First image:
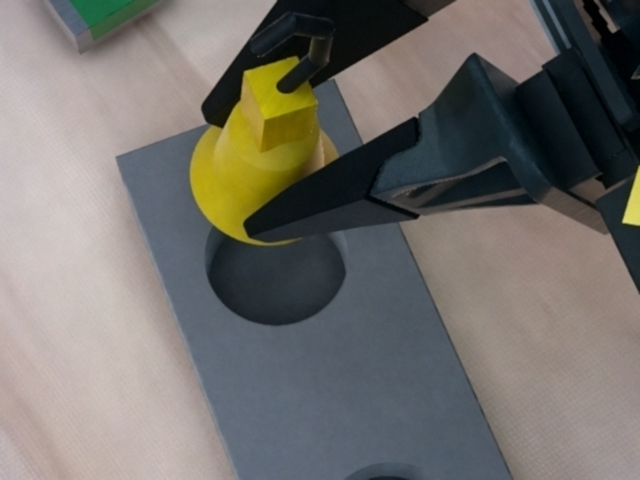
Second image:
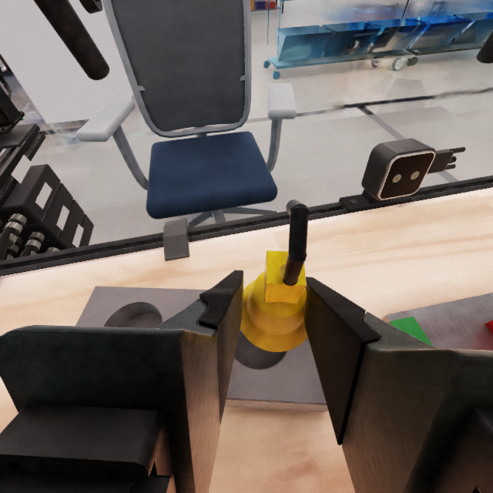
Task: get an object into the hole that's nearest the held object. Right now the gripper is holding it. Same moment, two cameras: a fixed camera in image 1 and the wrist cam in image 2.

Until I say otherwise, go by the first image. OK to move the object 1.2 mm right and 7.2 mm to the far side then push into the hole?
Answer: Not yet. That move goes the wrong way. Tilt the object's top 5.4° left and 2.5° to the near side, pivoting on its leading end. Move the object 1.2 mm right and 7.2 mm to the near side. Then guide it straight in.
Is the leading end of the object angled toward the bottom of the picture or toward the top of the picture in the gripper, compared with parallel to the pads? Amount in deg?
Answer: up, 0.3°
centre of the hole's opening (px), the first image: (276, 256)
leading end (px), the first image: (266, 174)
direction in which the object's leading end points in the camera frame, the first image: [-0.10, 0.38, 0.92]
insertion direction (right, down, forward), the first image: [-0.01, 0.33, 0.94]
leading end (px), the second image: (274, 310)
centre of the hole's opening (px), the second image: (258, 335)
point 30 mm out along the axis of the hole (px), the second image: (258, 314)
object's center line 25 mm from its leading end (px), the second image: (280, 289)
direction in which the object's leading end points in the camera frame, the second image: [0.02, 0.54, 0.84]
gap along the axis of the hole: 37.8 mm
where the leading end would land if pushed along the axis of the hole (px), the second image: (270, 337)
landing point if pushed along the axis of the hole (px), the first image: (270, 230)
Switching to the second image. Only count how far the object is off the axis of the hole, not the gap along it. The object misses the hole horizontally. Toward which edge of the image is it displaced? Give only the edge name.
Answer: right
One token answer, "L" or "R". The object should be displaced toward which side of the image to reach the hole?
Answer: L
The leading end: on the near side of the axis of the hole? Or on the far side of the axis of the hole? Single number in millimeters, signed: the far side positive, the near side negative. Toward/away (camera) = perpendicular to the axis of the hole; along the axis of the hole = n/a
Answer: -0.5
